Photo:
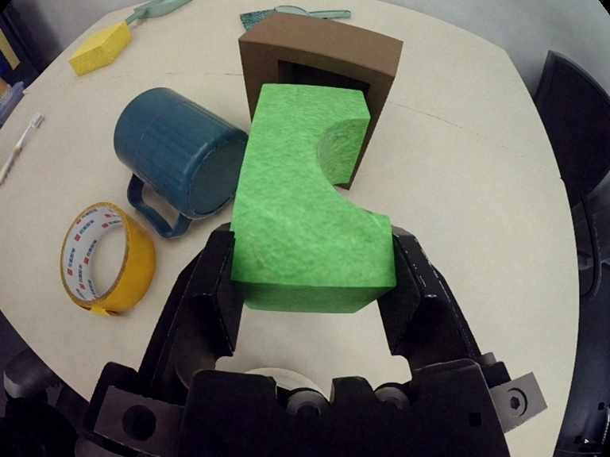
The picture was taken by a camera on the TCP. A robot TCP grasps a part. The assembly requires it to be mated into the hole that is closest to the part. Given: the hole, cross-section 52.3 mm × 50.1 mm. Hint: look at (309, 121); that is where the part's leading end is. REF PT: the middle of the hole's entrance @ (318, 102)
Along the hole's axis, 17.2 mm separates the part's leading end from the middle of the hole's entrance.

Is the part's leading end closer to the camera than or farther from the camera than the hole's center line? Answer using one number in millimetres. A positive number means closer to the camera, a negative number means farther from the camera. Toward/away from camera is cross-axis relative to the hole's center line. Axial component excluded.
-0.5
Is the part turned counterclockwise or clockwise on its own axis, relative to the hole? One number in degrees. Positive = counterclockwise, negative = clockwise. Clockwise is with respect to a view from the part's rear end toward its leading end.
1
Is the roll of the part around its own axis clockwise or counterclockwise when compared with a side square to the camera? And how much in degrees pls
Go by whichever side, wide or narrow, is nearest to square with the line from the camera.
clockwise, 4 deg
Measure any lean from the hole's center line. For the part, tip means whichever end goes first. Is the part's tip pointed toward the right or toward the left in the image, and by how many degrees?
Toward the left, 16°
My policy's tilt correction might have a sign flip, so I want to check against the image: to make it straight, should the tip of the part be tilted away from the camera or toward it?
The tip should be tilted toward the camera.
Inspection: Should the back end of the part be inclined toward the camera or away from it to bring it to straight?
The back end should be inclined 13° away from the camera.
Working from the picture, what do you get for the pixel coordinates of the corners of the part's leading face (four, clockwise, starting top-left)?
(263, 83), (362, 90), (345, 154), (266, 149)
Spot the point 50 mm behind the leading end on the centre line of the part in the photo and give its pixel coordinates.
(308, 192)
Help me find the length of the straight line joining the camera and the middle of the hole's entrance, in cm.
16.0 cm
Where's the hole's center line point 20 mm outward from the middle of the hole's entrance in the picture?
(307, 124)
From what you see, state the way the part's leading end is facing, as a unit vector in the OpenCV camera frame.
[0.02, -0.88, 0.47]
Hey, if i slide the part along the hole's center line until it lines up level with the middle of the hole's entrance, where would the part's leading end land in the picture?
(319, 103)
